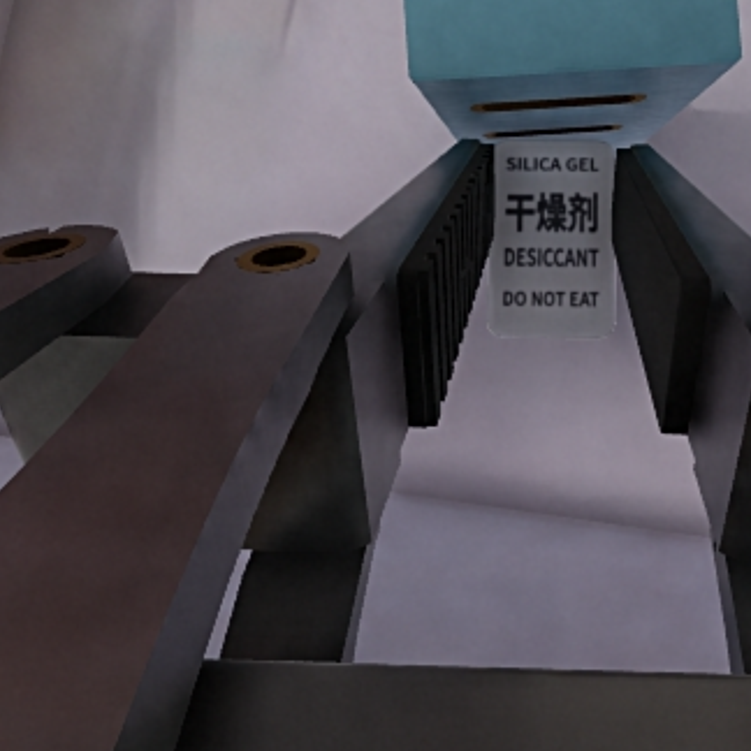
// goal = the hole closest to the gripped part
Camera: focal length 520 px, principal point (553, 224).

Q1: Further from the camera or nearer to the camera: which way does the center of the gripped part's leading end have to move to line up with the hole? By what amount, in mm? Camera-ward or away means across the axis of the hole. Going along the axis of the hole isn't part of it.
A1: Unclear from this view: probably between 3 mm further and 15 mm further. I'd look again from closer, or from another side.
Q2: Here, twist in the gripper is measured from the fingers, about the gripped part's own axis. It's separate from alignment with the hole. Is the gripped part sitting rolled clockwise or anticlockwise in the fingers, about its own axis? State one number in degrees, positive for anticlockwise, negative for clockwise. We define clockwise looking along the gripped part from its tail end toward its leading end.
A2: 1
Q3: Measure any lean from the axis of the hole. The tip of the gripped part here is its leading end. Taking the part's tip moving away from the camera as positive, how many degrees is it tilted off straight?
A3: 7°
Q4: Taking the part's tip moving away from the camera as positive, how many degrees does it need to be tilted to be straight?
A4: -7°
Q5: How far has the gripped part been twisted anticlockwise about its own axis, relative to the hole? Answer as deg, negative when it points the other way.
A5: 3
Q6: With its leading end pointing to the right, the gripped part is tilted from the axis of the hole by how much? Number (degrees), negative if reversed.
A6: 5
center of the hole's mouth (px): (553, 131)
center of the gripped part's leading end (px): (553, 139)
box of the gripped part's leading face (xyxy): [496, 136, 609, 142]
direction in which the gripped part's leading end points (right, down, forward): [0.01, -0.99, 0.14]
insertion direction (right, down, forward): [-0.07, -1.00, 0.02]
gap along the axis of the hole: 3 mm
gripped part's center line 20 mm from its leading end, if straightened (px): (559, 225)
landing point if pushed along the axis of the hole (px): (552, 126)
